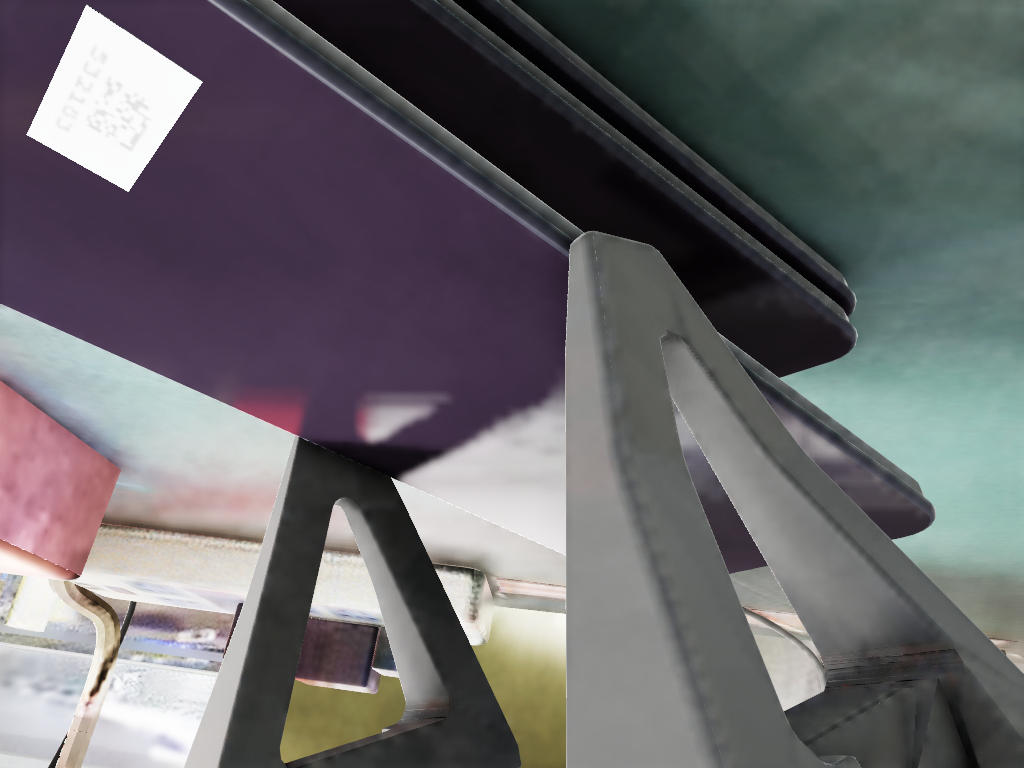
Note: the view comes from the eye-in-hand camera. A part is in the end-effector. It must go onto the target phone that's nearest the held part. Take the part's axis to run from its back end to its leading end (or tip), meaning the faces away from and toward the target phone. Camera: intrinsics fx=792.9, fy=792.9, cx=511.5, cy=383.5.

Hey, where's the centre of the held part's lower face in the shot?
(496, 368)
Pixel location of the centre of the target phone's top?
(459, 236)
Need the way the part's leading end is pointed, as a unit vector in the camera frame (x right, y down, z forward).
[0.12, -0.84, 0.53]
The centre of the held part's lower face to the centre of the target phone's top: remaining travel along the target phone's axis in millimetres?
29.1 mm
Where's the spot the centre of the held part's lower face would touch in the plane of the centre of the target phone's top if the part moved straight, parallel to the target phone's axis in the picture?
(518, 234)
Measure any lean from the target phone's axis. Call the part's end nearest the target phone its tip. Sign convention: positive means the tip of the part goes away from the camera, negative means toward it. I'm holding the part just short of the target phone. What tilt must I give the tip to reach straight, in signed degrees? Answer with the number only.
-6
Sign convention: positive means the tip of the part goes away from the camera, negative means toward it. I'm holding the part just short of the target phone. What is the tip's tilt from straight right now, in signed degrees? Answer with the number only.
6
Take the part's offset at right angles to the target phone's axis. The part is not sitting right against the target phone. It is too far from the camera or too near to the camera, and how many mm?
Too near to the camera, by 3.9 mm.
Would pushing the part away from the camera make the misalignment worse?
No
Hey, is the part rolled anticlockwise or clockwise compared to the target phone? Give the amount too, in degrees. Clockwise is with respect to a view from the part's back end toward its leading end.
Clockwise, 1°
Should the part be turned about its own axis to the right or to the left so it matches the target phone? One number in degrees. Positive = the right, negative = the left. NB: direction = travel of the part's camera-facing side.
-1
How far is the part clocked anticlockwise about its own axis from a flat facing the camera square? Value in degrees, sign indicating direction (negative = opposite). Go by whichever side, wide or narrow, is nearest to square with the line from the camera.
-35
